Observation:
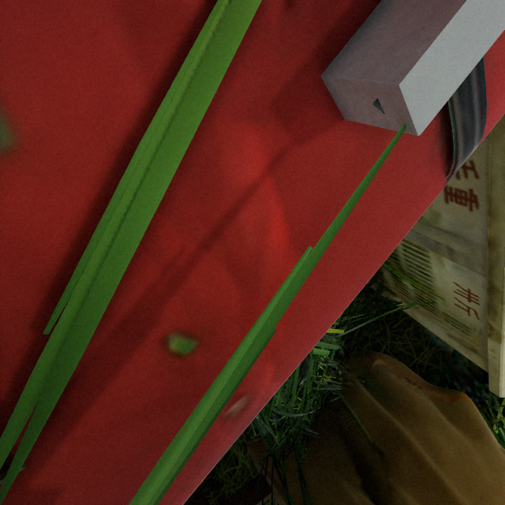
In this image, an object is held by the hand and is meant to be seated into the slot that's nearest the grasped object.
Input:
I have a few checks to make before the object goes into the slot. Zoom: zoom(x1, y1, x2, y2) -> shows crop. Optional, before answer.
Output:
zoom(320, 60, 460, 200)
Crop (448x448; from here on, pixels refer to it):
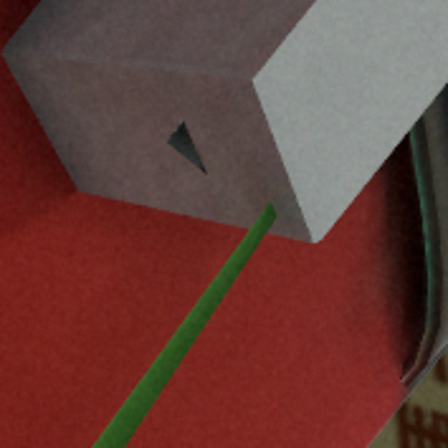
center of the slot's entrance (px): (180, 144)
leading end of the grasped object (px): (271, 208)
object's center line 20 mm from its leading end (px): (136, 401)
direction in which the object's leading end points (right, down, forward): [0.58, -0.81, 0.06]
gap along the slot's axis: 0 mm
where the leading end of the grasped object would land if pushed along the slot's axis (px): (275, 204)
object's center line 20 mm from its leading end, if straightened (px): (120, 397)
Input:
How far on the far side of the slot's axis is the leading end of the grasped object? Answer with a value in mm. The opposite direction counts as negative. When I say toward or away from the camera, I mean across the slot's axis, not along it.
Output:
-1
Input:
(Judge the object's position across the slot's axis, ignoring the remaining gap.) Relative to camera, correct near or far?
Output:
Far
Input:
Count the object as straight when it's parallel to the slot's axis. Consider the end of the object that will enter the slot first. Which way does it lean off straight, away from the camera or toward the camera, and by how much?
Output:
Away from the camera, 3°
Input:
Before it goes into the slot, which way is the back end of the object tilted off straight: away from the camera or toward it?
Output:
The back end is tilted 3° toward the camera.
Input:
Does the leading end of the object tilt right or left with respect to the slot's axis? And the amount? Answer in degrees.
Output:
left, 3 degrees
